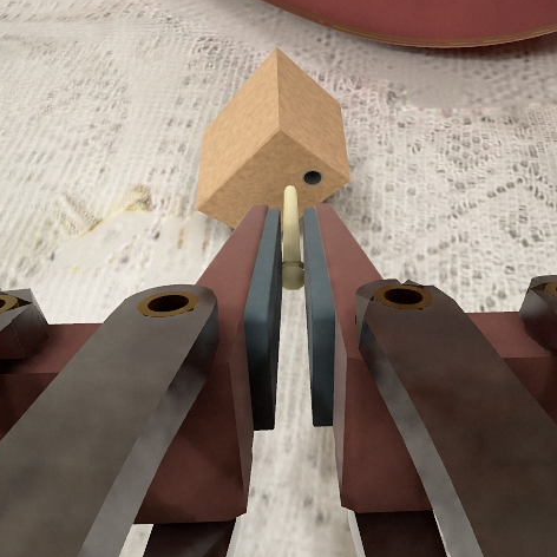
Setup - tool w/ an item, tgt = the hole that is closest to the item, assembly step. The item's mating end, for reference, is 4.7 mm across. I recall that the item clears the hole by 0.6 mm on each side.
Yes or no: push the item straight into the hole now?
No. Tilt the item's rear end 13 degrees toward the camera, pivoting on its leading end. Move the item 6.9 mm right and 12.4 mm away from the camera. Then guide it straight in.
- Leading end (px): [290, 187]
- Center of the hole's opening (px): [312, 177]
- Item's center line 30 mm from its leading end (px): [292, 289]
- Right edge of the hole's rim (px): [321, 177]
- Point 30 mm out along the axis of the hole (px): [318, 253]
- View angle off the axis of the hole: 45 degrees
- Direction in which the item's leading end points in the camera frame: [-0.03, -0.97, 0.23]
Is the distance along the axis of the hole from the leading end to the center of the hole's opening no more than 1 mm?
No
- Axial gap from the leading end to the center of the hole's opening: 15.6 mm
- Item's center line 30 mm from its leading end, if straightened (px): [294, 278]
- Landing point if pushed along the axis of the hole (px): [288, 148]
